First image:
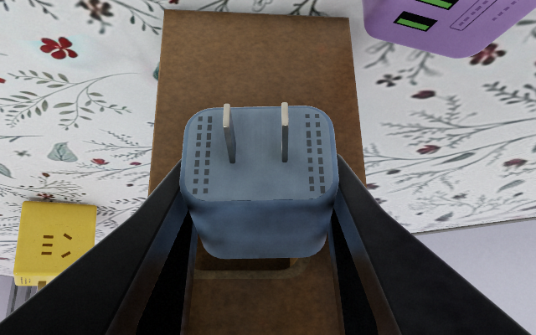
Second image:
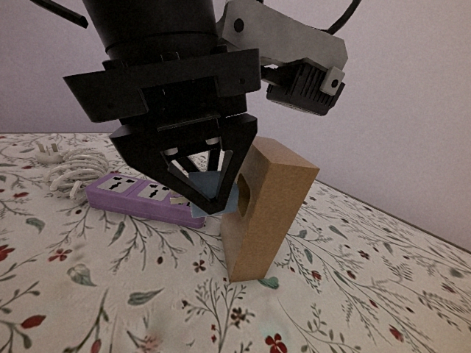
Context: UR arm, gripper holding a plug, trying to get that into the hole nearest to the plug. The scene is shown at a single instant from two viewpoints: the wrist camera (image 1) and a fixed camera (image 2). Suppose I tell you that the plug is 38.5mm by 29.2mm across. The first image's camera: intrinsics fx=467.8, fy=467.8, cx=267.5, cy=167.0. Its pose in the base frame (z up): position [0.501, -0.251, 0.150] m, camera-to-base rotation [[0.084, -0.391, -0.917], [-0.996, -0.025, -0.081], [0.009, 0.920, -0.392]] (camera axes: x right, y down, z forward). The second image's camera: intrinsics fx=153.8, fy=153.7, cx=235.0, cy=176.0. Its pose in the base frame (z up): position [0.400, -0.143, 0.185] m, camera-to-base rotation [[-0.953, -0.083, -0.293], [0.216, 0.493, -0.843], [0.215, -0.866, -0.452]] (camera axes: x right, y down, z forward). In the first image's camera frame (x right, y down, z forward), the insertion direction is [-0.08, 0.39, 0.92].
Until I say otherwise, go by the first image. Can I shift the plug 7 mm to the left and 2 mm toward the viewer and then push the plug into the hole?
No. Tilt the plug's tail end 7 degrees to the right and 5 degrees toward the viewer, pivoting on its leading end. Then make that move, and push it straight in.
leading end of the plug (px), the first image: (263, 215)
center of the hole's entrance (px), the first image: (241, 225)
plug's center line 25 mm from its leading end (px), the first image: (260, 178)
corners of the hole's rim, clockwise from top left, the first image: (183, 182), (297, 183), (301, 270), (178, 270)
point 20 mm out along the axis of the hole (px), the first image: (243, 205)
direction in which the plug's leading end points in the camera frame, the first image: [0.02, 0.49, 0.87]
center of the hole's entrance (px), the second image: (241, 193)
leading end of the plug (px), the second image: (231, 190)
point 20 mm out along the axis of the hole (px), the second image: (220, 192)
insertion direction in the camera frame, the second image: [0.95, 0.08, 0.29]
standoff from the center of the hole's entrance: 8 mm
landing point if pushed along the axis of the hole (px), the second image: (239, 190)
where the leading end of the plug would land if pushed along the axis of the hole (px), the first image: (262, 222)

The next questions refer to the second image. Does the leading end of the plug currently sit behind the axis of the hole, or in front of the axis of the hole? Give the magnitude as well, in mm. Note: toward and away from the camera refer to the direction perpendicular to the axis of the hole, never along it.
6 mm behind

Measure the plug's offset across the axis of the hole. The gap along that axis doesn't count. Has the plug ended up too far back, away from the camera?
Yes

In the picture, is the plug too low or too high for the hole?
It's too high in the picture.

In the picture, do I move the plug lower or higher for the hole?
Move it lower in the picture.
